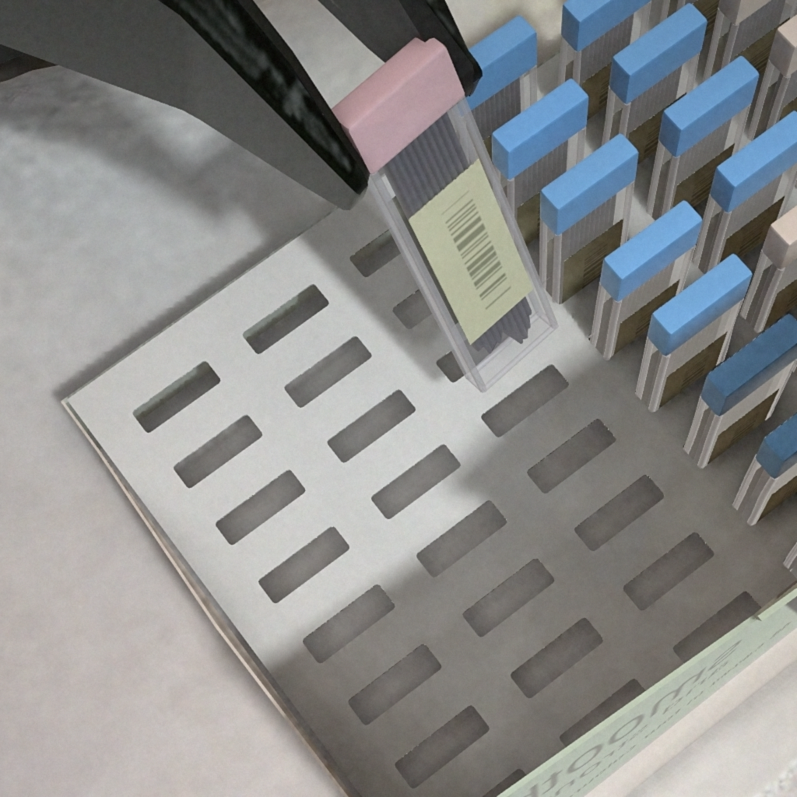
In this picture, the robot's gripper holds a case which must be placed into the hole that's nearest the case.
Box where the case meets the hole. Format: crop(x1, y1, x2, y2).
crop(280, 60, 760, 540)
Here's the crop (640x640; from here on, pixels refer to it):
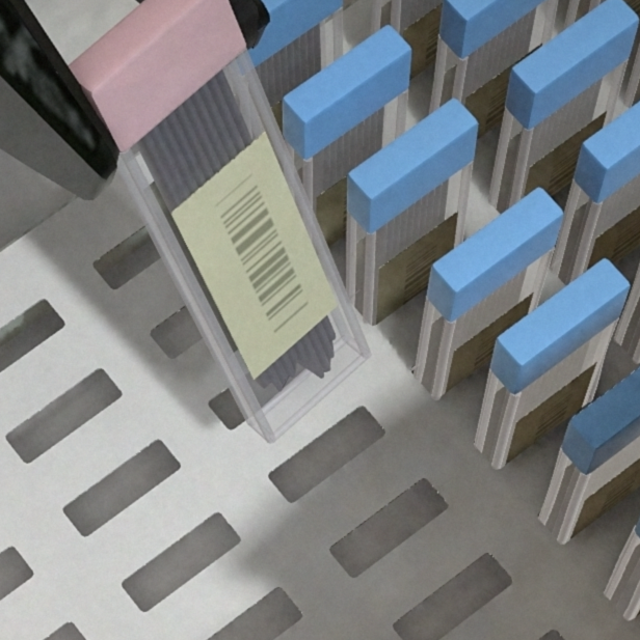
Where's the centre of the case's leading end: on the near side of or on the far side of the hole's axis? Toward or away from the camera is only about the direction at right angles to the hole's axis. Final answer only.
near side
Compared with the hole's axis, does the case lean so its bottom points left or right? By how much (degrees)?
14 degrees right
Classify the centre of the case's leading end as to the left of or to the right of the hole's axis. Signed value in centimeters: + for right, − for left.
-0.24
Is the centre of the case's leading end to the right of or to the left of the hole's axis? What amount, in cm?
0.24 cm left
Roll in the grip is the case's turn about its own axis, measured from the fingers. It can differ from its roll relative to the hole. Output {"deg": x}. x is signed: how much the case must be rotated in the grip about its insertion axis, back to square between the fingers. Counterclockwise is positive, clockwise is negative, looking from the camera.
{"deg": 7}
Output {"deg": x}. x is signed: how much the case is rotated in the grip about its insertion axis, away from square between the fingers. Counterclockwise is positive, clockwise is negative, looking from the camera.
{"deg": -7}
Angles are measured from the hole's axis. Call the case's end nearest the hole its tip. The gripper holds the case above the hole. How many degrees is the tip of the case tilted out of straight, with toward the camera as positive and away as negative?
+10°
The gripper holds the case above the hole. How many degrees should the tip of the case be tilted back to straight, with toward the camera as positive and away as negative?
-10°
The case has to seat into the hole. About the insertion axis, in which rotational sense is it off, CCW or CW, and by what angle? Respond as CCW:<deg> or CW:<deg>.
CCW:4
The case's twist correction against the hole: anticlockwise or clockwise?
The twist correction is clockwise.
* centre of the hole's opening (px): [326, 454]
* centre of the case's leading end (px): [310, 390]
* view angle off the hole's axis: 20 degrees
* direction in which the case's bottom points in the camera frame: [0.29, 0.49, 0.82]
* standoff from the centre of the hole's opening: 3.13 cm
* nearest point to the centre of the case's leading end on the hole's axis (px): [328, 373]
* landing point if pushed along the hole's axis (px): [309, 469]
